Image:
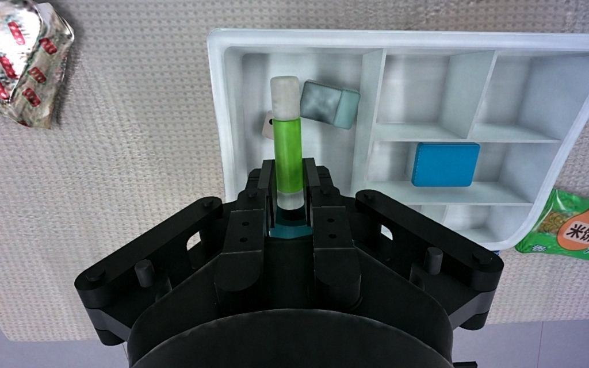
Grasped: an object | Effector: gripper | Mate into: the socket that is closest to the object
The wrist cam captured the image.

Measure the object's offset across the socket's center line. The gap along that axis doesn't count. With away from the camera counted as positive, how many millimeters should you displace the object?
-4 mm

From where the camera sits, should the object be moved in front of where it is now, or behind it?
in front

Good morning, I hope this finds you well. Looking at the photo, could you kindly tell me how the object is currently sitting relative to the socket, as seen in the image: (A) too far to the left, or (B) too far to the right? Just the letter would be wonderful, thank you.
A

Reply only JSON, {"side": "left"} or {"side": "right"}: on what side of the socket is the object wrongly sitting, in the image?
{"side": "left"}
